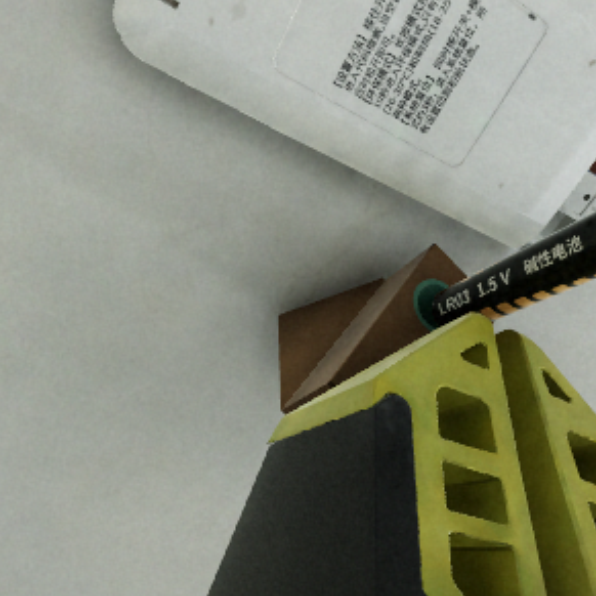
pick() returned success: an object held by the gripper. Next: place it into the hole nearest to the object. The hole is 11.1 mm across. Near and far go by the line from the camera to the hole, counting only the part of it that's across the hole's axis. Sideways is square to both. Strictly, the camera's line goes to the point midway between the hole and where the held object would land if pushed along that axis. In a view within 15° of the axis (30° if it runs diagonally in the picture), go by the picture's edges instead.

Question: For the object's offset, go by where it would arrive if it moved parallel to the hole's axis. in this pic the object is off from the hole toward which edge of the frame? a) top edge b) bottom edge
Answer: b
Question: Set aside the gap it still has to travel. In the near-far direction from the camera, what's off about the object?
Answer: It's too near the camera.
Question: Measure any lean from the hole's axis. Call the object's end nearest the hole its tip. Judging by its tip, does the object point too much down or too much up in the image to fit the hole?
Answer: up
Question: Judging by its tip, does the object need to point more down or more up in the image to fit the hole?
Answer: down
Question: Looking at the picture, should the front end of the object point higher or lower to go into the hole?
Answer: lower
